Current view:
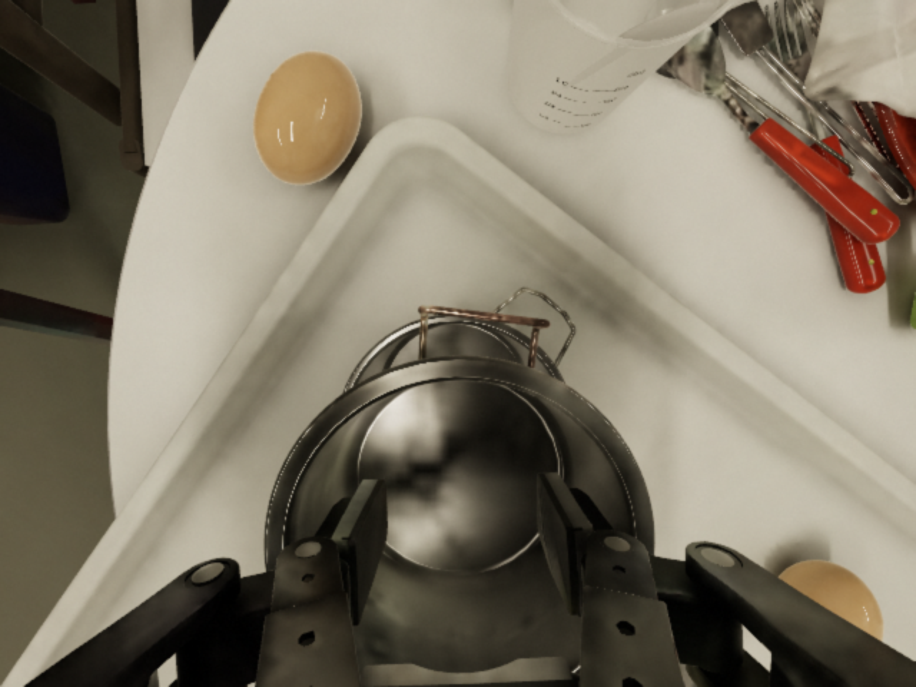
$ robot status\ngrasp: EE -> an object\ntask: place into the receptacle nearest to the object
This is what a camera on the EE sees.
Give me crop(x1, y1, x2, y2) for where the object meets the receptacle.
crop(220, 227, 680, 687)
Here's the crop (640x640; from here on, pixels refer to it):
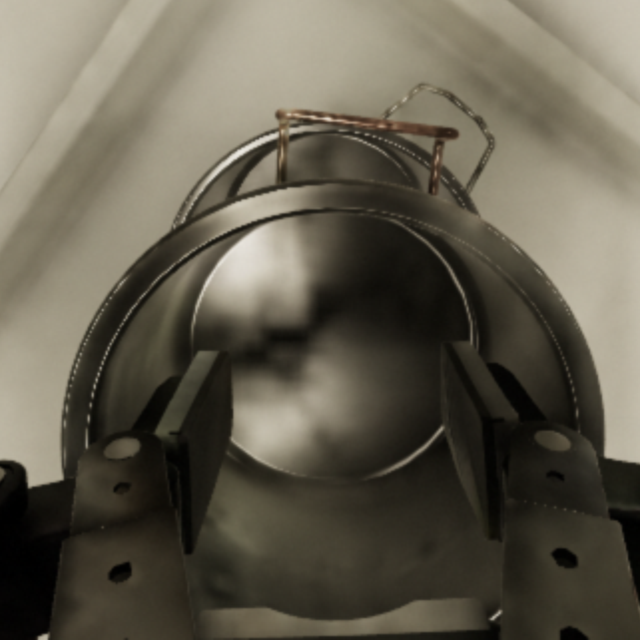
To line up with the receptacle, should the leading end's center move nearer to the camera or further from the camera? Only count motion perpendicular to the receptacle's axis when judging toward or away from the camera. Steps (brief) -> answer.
Leading end at [331, 345], receptacle at [329, 288]
Gap along the axis ≈ 9.3 mm
Pushed straight in, it lands at [330, 331]
Its miss has a component of 42.6 px further from the camera
Scale that way ≈ 3.36 px/mm
Offset = 42.6 / 3.36 = 12.7 mm
Answer: nearer
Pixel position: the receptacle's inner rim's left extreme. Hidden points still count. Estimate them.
[172, 295]
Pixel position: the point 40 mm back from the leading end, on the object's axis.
[334, 435]
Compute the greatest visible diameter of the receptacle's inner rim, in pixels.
310 px
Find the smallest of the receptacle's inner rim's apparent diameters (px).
300 px
